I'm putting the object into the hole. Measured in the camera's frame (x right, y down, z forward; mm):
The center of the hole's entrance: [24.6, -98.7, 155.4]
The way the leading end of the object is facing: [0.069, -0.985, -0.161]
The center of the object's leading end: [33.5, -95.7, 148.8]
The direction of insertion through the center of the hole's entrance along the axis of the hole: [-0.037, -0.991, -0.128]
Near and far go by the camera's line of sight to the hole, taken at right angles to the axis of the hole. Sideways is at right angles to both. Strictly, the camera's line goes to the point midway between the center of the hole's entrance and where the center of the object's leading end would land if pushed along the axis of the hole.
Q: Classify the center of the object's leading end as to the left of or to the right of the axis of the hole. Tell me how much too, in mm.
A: Right, 9.9 mm

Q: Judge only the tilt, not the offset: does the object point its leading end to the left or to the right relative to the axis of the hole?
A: Right

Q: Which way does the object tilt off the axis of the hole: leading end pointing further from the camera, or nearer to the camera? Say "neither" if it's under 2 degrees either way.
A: neither

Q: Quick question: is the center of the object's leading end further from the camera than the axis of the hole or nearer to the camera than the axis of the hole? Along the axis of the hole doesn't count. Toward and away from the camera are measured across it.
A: Nearer
